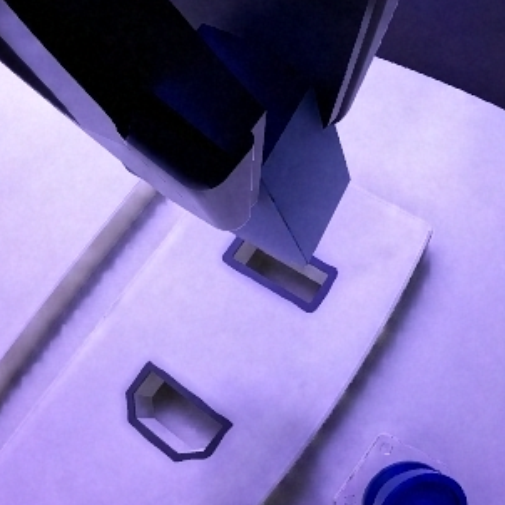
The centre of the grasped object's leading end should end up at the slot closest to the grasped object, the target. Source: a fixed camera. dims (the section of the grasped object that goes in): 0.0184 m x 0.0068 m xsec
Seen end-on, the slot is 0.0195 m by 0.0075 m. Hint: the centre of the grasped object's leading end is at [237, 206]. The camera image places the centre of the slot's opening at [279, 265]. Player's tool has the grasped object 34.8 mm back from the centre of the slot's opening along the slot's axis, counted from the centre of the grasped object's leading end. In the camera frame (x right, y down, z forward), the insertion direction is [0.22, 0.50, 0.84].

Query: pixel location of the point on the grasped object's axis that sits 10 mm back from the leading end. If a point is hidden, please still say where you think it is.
[235, 175]

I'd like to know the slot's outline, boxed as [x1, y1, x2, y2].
[231, 229, 329, 304]

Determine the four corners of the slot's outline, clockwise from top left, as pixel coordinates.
[251, 229], [329, 273], [310, 304], [231, 257]

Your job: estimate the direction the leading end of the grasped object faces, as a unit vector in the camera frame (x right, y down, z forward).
[0.08, 0.35, 0.94]

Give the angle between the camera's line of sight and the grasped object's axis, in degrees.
19°

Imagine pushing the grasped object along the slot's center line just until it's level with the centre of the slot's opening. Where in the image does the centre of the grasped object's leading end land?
[267, 288]

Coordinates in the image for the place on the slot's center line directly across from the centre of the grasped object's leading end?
[257, 171]

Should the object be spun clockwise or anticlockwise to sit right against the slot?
clockwise

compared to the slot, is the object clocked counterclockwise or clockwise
counterclockwise

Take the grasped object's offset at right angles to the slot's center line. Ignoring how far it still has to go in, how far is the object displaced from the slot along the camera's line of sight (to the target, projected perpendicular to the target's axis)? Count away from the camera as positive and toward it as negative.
-4.1 mm

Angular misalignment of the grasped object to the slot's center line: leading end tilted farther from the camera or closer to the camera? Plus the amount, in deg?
farther, 12°

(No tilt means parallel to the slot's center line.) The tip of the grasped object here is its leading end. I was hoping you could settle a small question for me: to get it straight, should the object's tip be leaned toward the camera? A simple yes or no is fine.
Yes

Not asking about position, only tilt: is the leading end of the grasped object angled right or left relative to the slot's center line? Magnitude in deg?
left, 6°
